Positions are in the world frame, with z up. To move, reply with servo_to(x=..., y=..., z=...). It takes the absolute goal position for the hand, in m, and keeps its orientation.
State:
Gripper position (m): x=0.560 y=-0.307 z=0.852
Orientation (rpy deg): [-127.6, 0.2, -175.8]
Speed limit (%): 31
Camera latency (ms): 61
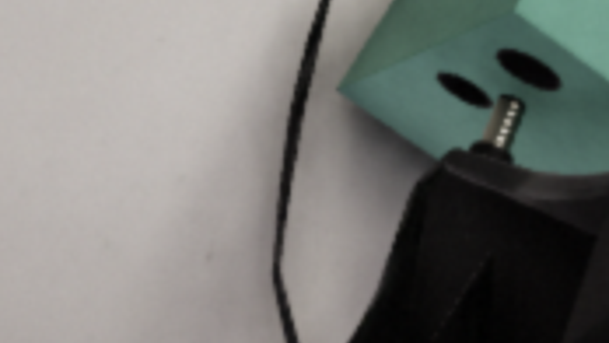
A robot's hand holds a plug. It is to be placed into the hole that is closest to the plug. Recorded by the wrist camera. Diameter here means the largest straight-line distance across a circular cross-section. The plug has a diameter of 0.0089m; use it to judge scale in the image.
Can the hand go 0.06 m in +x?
servo_to(x=0.620, y=-0.307, z=0.852)
